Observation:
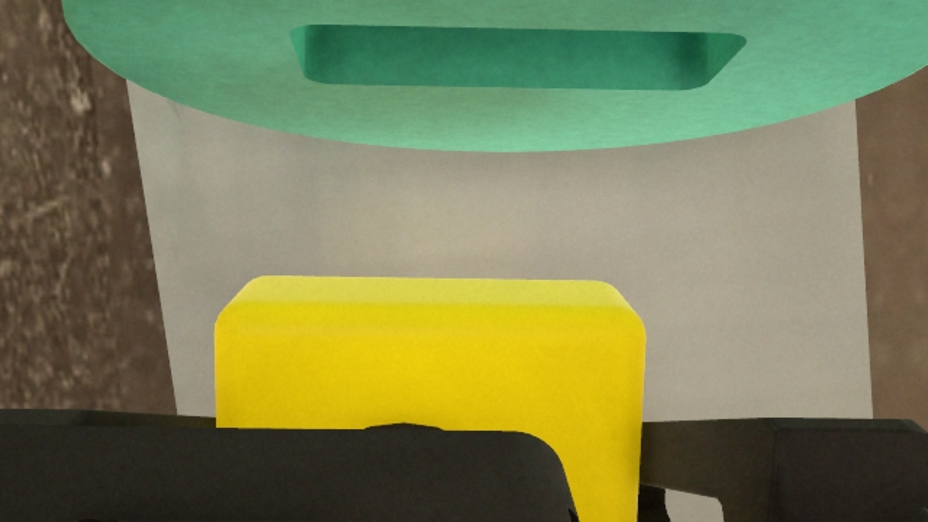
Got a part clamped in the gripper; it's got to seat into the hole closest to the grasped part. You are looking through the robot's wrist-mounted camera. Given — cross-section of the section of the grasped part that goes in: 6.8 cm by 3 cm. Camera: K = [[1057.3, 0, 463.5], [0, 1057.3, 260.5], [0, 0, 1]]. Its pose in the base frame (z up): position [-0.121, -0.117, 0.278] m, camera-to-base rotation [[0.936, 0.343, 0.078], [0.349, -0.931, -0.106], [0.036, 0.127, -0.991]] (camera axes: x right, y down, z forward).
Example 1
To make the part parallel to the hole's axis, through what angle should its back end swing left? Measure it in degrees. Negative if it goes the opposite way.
-1
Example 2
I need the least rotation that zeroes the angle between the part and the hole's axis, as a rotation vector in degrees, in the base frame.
[-16, -6, 0]
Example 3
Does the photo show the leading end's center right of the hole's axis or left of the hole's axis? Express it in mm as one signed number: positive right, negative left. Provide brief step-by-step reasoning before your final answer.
Leading end at [432, 289], hole at [513, 60]
Gap along the axis ≈ 35.7 mm
Pushed straight in, it lands at [434, 81]
Its miss has a component of 79.2 px left
Scale that way ≈ 6.06 px/mm
Offset = 79.2 / 6.06 = 13.1 mm
So: -13.1
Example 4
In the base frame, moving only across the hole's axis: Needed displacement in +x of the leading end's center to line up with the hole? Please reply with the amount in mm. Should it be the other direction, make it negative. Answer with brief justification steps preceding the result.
Move right ≈ 13.1 mm, along [0.94, 0.35, 0.04]
Move away from the camera ≈ -11.5 mm, along [0.12, -0.21, -0.97]
x: 13.1 × 0.94 + -11.5 × 0.12 = 10.9 mm
So: 10.9
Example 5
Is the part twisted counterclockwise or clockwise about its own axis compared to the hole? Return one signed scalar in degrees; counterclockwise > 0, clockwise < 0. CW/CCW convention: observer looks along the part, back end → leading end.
1
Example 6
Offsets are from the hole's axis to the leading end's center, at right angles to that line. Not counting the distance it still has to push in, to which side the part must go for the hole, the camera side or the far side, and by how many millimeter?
To the camera side, 11.5 mm.
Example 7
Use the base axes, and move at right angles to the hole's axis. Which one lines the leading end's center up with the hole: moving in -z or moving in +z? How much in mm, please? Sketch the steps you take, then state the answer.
Move right ≈ 13.1 mm, along [0.94, 0.35, 0.04]
Move away from the camera ≈ -11.5 mm, along [0.12, -0.21, -0.97]
z: 13.1 × 0.04 + -11.5 × -0.97 = 11.7 mm
So: +z, 11.7 mm
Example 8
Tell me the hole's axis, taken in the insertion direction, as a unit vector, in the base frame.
[-0.33, 0.91, -0.24]
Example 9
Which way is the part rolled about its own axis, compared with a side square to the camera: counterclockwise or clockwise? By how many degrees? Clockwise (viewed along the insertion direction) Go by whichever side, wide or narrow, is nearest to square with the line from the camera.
0°
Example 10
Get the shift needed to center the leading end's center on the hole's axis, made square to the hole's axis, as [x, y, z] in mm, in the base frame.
[10.8, 7.0, 11.7]
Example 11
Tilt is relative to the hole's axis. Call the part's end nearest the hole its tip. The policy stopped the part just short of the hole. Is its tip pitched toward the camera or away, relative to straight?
Its tip is pitched toward the camera.
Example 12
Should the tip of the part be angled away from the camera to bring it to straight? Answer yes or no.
yes
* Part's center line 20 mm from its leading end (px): [430, 405]
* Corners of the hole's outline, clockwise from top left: [285, 23], [756, 33], [700, 91], [306, 83]
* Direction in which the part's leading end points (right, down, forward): [0.02, -0.99, -0.17]
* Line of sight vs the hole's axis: 73°
